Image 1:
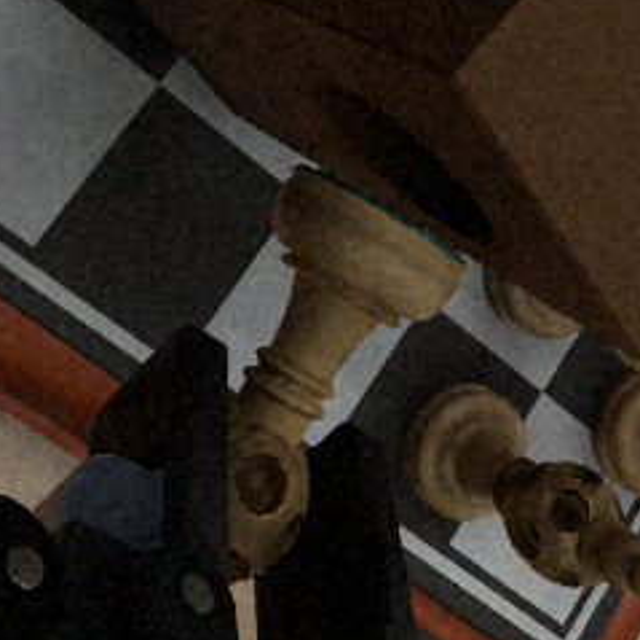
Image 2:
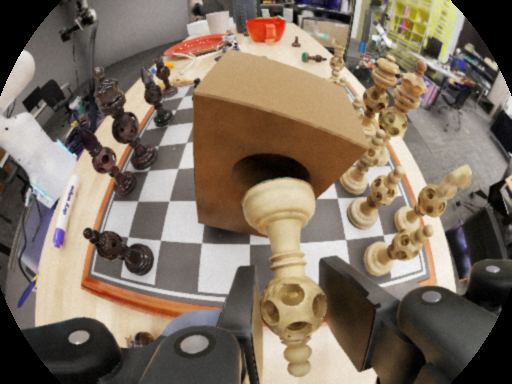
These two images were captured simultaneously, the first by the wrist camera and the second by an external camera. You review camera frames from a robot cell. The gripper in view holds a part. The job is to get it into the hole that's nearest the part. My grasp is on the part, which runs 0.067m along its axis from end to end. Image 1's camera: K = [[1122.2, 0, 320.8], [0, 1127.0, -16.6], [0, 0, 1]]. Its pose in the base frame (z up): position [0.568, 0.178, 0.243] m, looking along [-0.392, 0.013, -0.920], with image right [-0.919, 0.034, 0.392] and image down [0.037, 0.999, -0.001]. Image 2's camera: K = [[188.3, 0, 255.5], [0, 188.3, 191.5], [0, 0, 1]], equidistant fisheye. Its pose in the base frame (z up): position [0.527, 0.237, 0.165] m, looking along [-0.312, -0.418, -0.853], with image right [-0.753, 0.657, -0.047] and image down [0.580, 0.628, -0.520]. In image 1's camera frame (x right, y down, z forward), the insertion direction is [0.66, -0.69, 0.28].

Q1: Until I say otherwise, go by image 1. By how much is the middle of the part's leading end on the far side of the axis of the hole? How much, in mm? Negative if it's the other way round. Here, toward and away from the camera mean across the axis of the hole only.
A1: 3.4
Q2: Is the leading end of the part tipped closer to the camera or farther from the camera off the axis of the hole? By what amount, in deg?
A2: 3.6 deg closer
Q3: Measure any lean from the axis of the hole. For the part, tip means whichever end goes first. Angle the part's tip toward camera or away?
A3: away
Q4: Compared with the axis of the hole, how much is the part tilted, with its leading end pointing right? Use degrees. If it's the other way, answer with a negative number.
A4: -11.9
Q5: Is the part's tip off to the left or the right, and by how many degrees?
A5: The left, 11.9°
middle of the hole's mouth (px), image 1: [401, 163]
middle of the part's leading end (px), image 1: [381, 212]
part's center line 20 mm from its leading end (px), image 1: [311, 340]
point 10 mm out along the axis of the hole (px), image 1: [355, 216]
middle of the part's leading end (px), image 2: [277, 197]
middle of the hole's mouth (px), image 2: [270, 181]
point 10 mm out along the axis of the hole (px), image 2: [268, 202]
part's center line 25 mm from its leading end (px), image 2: [287, 258]
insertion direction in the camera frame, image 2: [0.12, -0.85, 0.51]
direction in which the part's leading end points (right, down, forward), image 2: [-0.09, -0.83, 0.55]
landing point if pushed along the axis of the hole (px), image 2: [278, 184]
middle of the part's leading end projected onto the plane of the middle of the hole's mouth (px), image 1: [410, 178]
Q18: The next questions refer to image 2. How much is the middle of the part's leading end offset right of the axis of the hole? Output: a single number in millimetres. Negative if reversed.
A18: 3.7
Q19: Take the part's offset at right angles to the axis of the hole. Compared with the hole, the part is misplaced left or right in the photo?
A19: Right
